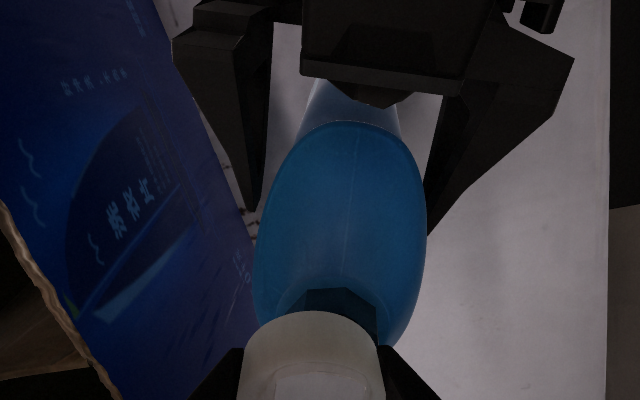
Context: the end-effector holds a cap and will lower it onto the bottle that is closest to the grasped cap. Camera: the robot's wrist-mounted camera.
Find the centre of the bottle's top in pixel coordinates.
[330, 353]
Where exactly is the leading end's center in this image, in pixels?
[310, 363]
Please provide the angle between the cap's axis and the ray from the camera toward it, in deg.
47
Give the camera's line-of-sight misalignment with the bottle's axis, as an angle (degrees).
44
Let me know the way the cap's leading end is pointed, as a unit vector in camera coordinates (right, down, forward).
[-0.04, -0.45, 0.89]
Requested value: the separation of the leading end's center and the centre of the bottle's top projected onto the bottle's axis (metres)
0.0084
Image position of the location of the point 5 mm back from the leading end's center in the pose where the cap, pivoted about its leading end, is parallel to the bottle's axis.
[308, 379]
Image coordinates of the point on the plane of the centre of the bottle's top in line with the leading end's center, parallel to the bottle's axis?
[313, 337]
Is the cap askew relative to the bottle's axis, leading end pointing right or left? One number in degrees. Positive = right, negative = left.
-6
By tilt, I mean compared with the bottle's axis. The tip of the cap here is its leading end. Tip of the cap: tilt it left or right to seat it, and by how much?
Right by 6°
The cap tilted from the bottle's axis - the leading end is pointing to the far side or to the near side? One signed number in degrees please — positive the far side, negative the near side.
-1
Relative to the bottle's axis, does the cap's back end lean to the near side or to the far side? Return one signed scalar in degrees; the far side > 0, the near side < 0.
1
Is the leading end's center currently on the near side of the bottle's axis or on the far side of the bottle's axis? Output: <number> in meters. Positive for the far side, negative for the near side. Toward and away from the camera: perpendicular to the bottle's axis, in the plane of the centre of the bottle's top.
-0.0046
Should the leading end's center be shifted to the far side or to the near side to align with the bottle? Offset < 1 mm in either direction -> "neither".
Far side
